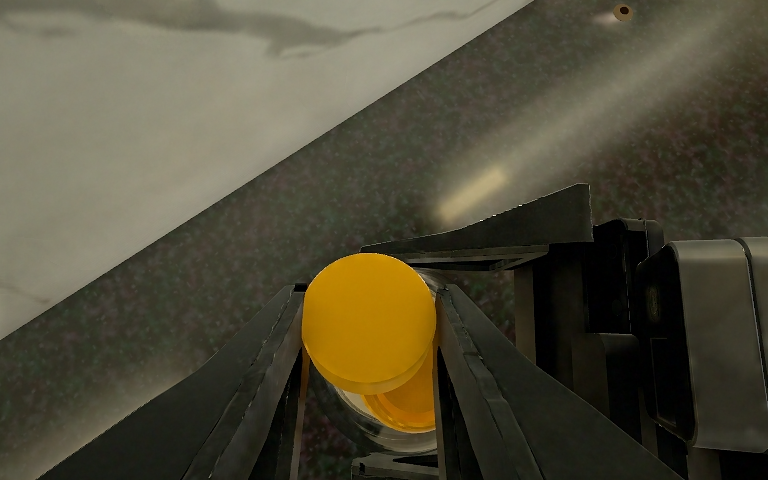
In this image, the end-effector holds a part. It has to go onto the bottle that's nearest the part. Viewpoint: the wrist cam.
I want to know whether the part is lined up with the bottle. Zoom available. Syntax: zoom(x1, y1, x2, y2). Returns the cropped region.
zoom(200, 150, 510, 460)
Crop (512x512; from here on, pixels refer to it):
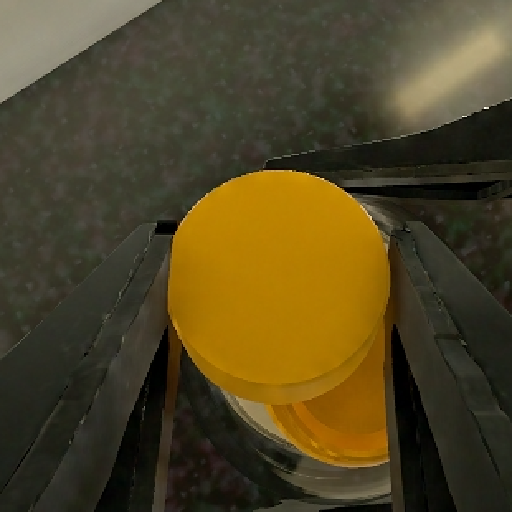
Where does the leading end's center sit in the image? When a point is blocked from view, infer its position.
[278, 296]
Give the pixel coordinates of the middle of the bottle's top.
[360, 370]
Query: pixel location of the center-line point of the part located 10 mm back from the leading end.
[277, 275]
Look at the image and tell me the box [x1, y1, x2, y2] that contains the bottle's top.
[275, 283, 446, 462]
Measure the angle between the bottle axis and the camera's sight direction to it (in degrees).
7.1 degrees
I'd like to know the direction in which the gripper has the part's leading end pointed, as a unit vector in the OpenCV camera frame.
[-0.02, 0.45, 0.89]
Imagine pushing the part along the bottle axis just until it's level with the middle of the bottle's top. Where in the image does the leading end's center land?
[279, 296]
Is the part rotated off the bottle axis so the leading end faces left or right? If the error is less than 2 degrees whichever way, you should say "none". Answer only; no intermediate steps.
none
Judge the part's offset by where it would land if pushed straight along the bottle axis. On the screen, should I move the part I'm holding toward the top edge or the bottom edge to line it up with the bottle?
bottom
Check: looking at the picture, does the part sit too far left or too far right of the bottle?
Too far left
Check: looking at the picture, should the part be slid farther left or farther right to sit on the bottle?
Farther right
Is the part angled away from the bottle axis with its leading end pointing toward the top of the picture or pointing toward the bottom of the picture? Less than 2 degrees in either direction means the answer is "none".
down
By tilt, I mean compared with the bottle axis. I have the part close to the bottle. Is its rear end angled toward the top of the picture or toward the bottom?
Top
